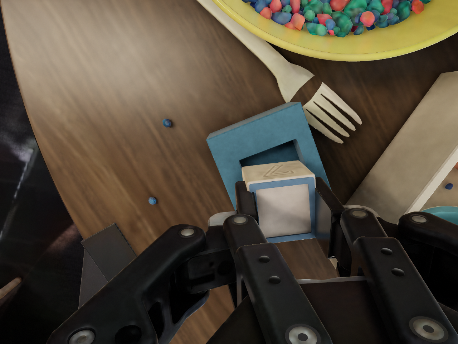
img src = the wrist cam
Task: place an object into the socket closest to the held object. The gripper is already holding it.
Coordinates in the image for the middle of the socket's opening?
[277, 178]
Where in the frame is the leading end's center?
[272, 191]
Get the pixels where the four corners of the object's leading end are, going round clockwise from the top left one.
[241, 166], [299, 159], [303, 214], [247, 222]
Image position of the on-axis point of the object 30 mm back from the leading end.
[284, 211]
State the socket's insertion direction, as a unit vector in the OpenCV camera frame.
[0.00, -0.19, 0.98]
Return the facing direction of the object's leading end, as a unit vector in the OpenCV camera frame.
[-0.06, -0.24, 0.97]
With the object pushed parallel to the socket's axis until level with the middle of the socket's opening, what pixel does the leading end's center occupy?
[270, 186]
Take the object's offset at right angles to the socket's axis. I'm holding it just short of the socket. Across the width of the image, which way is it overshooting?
To the left.
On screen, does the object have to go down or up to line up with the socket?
Up
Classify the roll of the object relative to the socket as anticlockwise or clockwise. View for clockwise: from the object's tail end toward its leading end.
clockwise
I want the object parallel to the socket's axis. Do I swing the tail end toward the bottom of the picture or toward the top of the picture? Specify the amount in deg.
up, 3 deg
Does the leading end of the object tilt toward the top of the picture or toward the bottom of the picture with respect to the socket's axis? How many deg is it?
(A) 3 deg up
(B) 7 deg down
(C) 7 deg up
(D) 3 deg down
A
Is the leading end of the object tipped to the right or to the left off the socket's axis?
left
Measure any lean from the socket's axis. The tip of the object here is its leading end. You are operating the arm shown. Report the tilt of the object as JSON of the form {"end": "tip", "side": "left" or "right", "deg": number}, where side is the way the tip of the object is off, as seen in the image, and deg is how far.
{"end": "tip", "side": "left", "deg": 3}
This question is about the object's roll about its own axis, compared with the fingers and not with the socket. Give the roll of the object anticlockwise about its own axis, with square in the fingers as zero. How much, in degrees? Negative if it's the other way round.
+4
